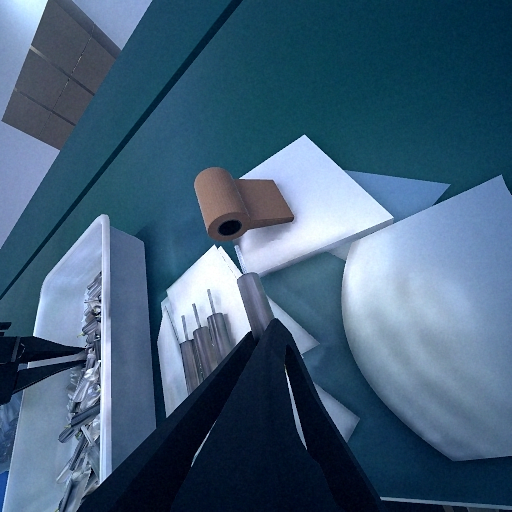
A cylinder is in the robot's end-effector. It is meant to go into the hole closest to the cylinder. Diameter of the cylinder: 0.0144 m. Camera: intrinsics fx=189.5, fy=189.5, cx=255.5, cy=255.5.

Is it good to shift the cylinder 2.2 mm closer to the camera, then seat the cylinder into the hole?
No. Tilt the cylinder's tail end 5° farther from the camera, pivoting on its leading end. Then make that move, and guide it straight in.
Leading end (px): (236, 246)
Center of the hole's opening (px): (229, 228)
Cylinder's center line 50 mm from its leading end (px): (259, 313)
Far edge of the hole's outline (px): (232, 234)
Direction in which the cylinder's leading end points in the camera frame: [-0.32, -0.79, 0.52]

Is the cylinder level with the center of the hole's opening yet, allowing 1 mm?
No
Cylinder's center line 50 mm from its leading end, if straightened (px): (261, 314)
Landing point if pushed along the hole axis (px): (230, 229)
